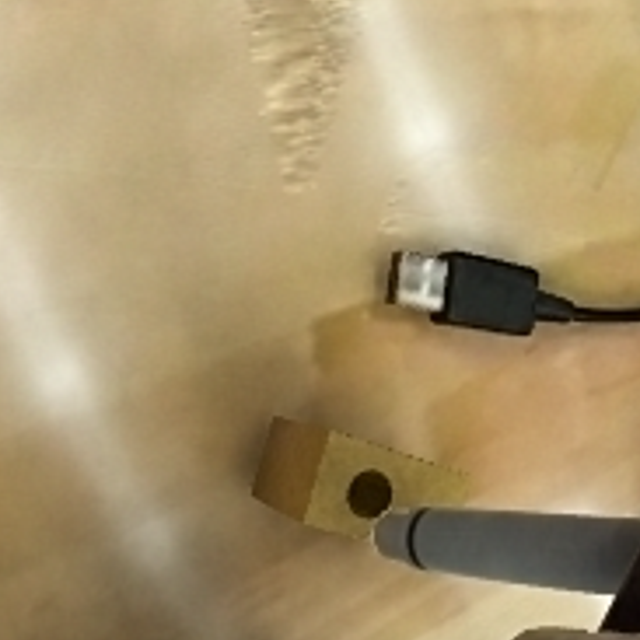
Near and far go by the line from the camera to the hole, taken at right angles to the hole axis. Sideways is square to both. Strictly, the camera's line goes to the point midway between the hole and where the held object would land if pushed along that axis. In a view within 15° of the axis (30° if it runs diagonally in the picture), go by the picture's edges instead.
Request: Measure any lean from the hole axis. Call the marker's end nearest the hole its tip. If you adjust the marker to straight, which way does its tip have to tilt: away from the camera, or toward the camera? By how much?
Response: Away from the camera, 7 degrees
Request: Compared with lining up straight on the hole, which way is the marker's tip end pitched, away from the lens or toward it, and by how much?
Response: Toward the lens, 7°
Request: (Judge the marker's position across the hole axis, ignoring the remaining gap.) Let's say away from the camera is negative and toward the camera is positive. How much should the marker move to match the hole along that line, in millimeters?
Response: -2 mm
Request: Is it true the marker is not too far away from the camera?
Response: Yes
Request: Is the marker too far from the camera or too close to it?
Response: Too close to the camera, by 2 mm.
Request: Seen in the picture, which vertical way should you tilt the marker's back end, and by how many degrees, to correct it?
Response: Down, 11°
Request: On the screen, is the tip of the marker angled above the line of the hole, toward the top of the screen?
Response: No
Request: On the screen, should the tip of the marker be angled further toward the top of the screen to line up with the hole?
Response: Yes
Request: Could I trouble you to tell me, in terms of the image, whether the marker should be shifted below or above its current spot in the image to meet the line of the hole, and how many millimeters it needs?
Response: Above, 7 mm
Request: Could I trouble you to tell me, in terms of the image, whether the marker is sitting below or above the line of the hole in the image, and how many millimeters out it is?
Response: Below, 7 mm
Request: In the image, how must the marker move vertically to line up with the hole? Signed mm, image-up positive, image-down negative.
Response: +7 mm
